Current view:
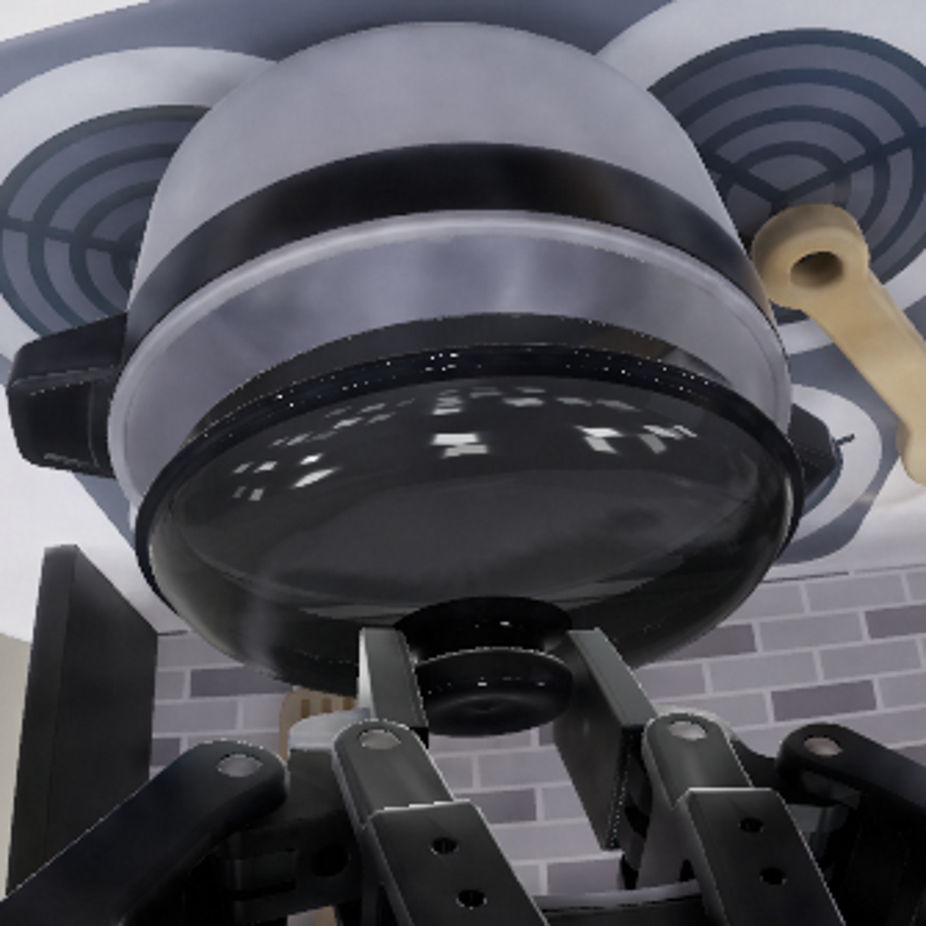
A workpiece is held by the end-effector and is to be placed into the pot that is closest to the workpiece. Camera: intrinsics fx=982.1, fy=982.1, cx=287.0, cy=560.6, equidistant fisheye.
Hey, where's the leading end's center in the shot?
[469, 510]

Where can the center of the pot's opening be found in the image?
[454, 471]

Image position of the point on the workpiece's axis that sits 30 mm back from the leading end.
[481, 663]

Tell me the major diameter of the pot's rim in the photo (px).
651 px

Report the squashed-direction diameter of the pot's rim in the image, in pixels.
363 px

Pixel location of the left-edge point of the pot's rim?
[141, 500]

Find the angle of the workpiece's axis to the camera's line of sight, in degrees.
61°

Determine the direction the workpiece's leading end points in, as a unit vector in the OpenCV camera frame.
[0.01, -0.89, 0.45]

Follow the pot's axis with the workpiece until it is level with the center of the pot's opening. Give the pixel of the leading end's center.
[467, 486]

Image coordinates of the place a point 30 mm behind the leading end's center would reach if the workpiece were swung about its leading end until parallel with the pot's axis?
[480, 664]

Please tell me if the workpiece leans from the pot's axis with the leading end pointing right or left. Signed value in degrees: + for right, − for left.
0

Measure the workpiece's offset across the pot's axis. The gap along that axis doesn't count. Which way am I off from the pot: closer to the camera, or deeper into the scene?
Deeper into the scene.

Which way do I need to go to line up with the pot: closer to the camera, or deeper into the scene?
Closer to the camera.

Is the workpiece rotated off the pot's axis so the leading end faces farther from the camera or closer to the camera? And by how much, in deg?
0°
